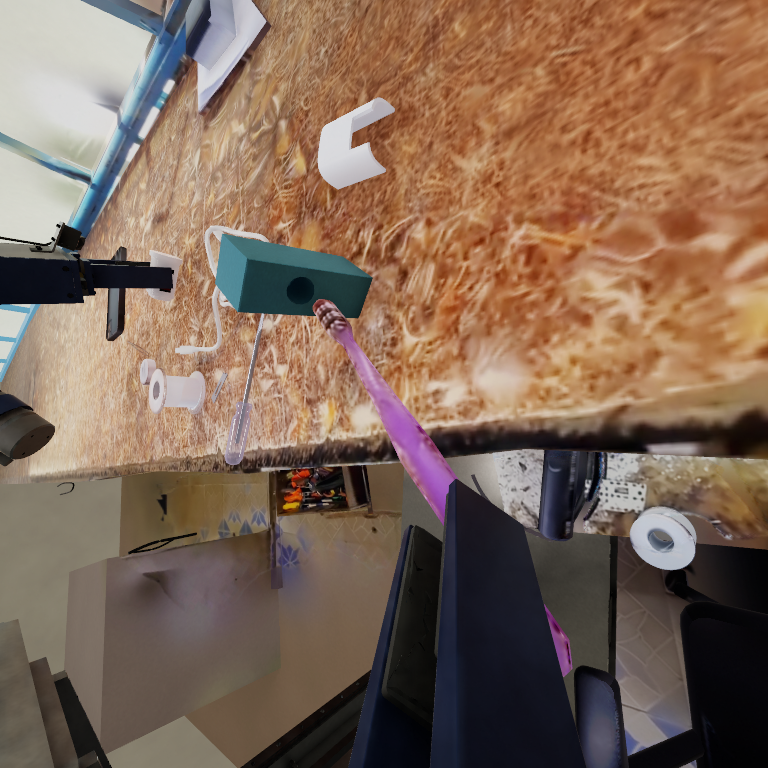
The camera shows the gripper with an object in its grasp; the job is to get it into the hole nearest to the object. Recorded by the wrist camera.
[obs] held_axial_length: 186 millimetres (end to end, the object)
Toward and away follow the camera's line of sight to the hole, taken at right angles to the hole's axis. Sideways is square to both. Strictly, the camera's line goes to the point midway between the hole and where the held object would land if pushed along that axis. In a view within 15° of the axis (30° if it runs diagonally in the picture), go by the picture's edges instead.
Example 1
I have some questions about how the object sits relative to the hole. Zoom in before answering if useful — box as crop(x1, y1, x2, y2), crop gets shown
crop(270, 240, 390, 360)
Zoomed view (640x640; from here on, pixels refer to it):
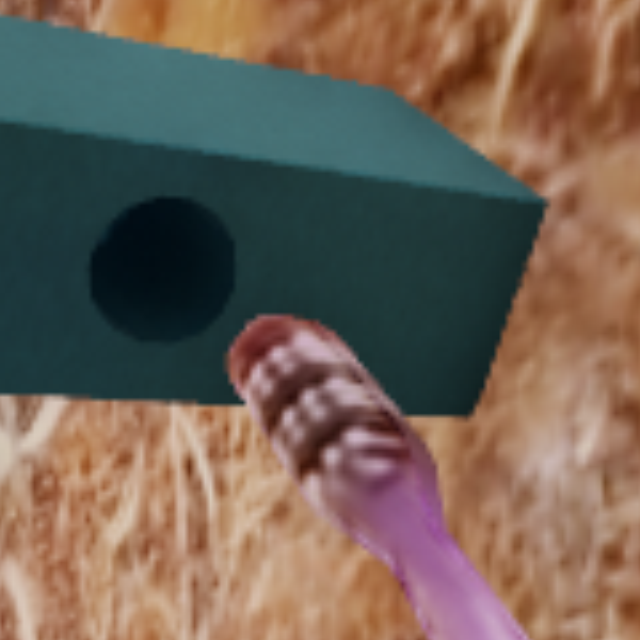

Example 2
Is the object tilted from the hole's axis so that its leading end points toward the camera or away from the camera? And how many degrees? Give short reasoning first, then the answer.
If it were straight, the object would be seen about 40° from end-on
It's seen about 38° from end-on
Its back end leans 40 - 38 = 2° toward the camera, so its leading end points away from the camera
Answer: 2° away

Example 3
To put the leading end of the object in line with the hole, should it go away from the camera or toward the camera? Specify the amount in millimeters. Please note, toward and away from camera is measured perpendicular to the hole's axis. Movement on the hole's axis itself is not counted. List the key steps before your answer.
Leading end at (274, 341), hole at (164, 274)
Gap along the axis ≈ 24.9 mm
Pushed straight in, it lands at (165, 243)
Its miss has a component of 19.3 px toward the camera
Scale that way ≈ 7.43 px/mm
Offset = 19.3 / 7.43 = 2.6 mm
Answer: 2.6 mm away

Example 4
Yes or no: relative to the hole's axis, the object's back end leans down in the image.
yes
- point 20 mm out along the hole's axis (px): (249, 352)
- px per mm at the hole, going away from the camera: 7.4
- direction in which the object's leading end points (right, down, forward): [-0.46, -0.66, 0.60]
